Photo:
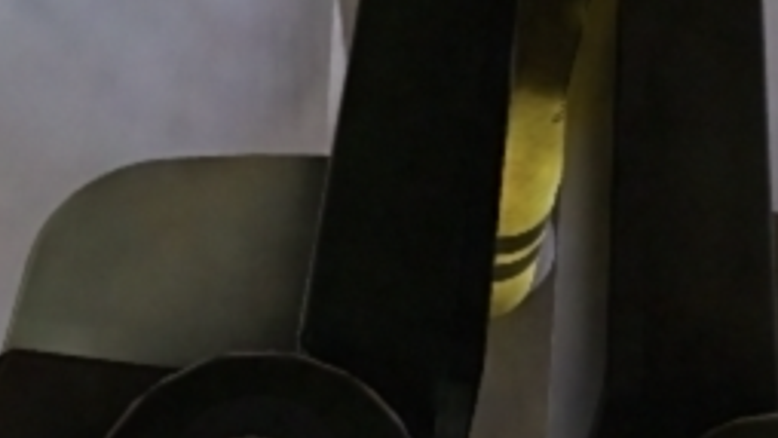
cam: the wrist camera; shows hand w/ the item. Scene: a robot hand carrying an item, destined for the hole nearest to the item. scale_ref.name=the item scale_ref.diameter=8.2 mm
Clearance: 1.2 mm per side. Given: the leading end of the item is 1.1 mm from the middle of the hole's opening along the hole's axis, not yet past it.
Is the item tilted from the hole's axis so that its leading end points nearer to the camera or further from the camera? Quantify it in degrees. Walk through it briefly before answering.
If it were straight, the item would be seen about 24° from end-on
It's seen about 28° from end-on
Its back end leans 28 - 24 = 4° further from the camera, so its leading end points nearer to the camera
=> Nearer, 4 degrees
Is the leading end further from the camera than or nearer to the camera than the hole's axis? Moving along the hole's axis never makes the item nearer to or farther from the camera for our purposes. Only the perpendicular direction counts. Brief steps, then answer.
Leading end at (477, 270), hole at (486, 239)
Gap along the axis ≈ 1.1 mm
Pushed straight in, it lands at (475, 276)
Its miss has a component of 38.4 px nearer to the camera
Scale that way ≈ 12.17 px/mm
Offset = 38.4 / 12.17 = 3.2 mm
=> Nearer
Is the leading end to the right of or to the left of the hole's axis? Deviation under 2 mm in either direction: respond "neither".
neither
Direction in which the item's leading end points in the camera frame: [-0.11, 0.56, 0.82]
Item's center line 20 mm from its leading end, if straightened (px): (507, 148)
